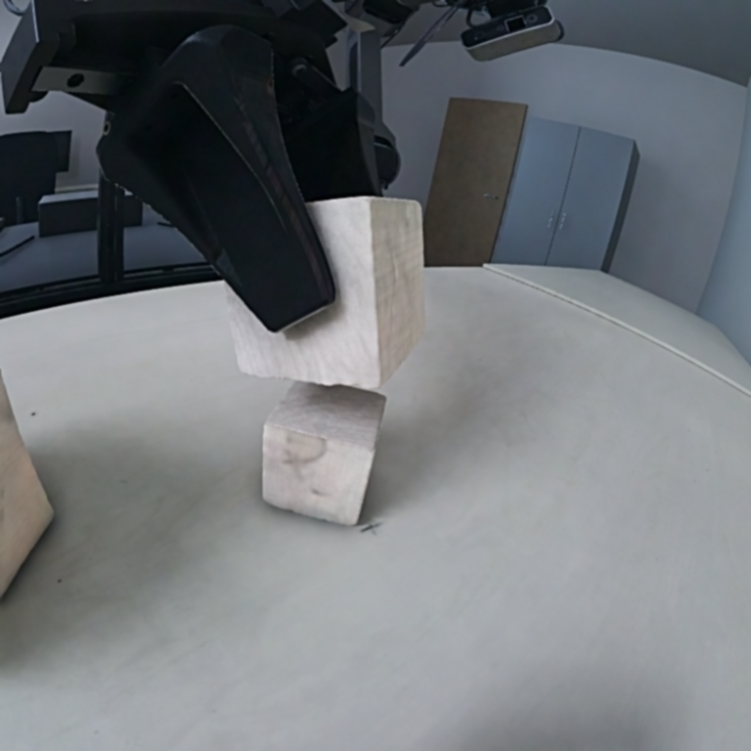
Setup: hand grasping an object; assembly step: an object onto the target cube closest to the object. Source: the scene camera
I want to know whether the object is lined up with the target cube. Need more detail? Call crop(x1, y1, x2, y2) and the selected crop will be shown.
crop(120, 120, 510, 510)
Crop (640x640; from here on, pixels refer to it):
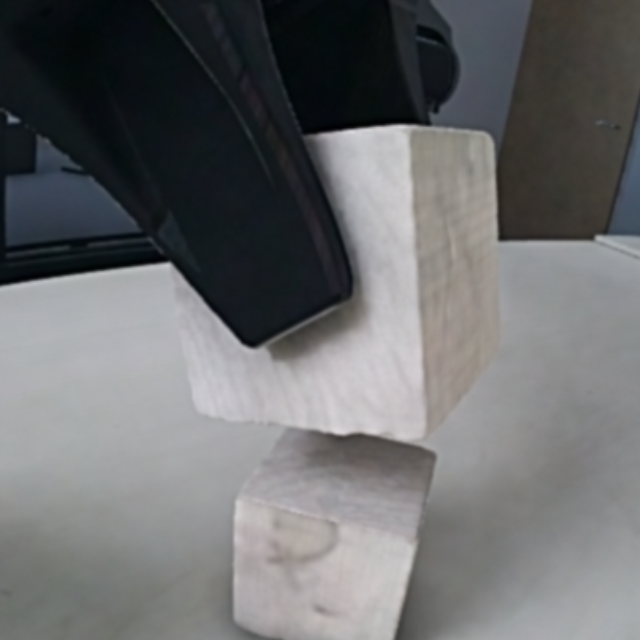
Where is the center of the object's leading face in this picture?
(359, 382)
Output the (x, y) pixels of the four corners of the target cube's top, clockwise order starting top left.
(291, 412), (439, 448), (418, 542), (234, 495)
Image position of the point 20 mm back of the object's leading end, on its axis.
(349, 287)
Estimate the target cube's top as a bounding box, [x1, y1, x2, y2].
[234, 412, 439, 542]
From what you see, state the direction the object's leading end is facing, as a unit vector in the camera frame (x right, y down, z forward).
[0.06, 0.92, 0.39]
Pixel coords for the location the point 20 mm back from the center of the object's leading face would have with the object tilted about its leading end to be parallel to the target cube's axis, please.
(374, 290)
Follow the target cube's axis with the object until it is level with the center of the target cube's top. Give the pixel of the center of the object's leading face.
(345, 468)
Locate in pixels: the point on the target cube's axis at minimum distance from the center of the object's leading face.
(360, 382)
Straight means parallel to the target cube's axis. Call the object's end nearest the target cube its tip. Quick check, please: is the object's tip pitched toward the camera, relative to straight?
Yes
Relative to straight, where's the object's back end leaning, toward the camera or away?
It's leaning away from the camera.
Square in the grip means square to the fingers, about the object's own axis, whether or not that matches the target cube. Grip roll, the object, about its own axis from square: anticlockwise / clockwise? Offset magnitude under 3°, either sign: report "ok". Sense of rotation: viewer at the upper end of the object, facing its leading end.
ok
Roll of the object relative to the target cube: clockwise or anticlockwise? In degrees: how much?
13° clockwise
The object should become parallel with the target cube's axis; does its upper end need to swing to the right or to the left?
Right
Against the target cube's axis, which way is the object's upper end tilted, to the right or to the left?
Left
